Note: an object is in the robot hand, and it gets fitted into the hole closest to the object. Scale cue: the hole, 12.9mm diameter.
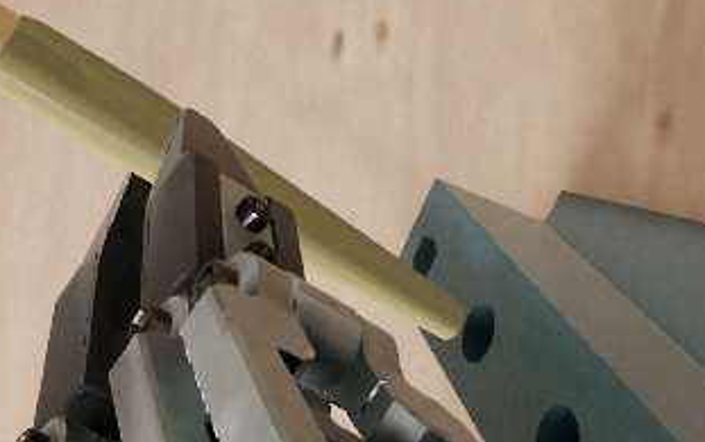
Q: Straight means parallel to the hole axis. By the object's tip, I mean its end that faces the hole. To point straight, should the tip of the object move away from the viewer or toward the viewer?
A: toward

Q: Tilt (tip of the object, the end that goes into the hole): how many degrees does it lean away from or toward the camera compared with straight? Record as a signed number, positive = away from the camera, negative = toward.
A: 10.6°

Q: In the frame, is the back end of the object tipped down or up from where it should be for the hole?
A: up

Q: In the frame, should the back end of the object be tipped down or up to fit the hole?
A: down

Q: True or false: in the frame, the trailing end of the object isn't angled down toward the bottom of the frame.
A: True

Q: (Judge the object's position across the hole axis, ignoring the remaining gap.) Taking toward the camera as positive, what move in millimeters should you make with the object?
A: 1.9 mm
